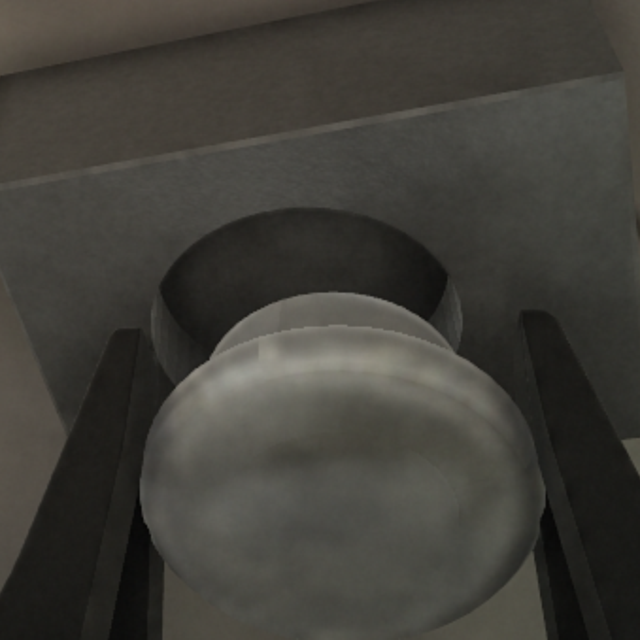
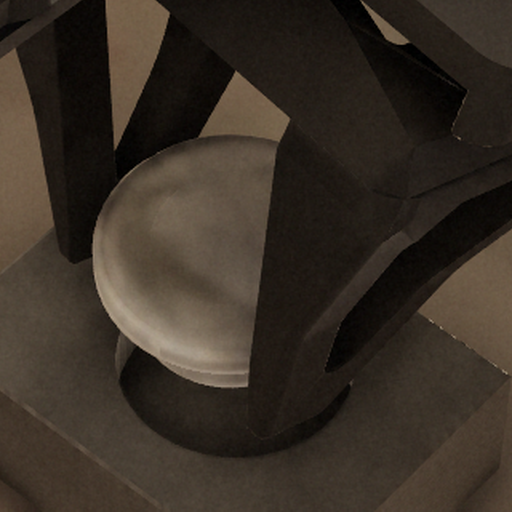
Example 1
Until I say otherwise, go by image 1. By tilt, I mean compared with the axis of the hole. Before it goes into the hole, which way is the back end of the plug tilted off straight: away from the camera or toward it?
The back end is tilted 4° toward the camera.

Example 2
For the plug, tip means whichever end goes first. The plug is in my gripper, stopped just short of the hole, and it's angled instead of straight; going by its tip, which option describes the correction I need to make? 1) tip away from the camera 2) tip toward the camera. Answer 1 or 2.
2

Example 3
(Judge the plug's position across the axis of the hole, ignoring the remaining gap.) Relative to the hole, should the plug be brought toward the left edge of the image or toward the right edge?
It should be brought toward the left edge.

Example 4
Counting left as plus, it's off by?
-3 mm

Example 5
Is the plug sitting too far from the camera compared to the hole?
Yes

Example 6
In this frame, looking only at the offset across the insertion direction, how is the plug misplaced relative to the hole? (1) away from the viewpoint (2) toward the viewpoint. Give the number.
1

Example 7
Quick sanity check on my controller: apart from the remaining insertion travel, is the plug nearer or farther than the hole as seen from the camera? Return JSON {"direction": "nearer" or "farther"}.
{"direction": "farther"}
